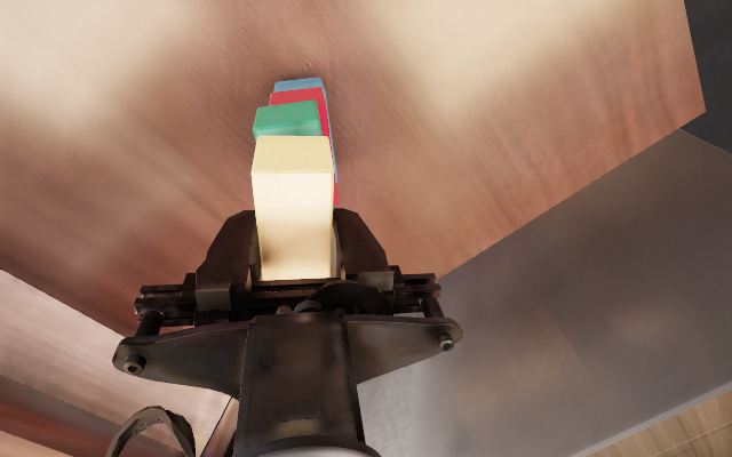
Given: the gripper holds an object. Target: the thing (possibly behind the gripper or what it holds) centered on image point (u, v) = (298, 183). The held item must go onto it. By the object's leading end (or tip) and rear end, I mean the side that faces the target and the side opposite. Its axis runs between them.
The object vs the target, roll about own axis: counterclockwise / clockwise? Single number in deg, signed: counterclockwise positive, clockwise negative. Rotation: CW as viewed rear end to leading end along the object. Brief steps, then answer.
Across its leading end, its midline runs from x=262, y=198 to x=326, y=197
Matched to the target, that would run from x=263, y=203 to x=326, y=193
So it's rolled about 9° clockwise
So: -9

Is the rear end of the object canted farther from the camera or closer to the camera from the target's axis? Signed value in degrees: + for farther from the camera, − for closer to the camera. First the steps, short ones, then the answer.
If it were straight, the object would be seen about 30° from end-on
It's seen about 34° from end-on
Its rear end leans 34 - 30 = 4° farther from the camera, so its leading end points closer to the camera
So: 4

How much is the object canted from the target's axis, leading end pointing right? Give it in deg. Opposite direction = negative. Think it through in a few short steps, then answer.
Leading end at x=295, y=198
20 mm back along its center line: x=296, y=225
If it were straight, that would be at x=295, y=223
The difference has a component of 0.3 px right
At about 2.49 px/mm, that's 0.3 / 2.49 = 0.1 mm
Its rear end leans asin(0.1 / 20) = 0° that way
So: 0

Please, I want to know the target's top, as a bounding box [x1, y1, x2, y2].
[251, 118, 337, 238]

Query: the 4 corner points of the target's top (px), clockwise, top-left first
x=251, y=128, x=320, y=118, x=337, y=229, x=279, y=238

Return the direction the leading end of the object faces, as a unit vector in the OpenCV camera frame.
[-0.15, -0.61, 0.78]

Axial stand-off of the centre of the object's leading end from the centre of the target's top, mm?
15.3 mm

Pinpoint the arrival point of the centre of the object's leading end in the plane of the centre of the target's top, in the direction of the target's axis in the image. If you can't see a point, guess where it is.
x=294, y=182
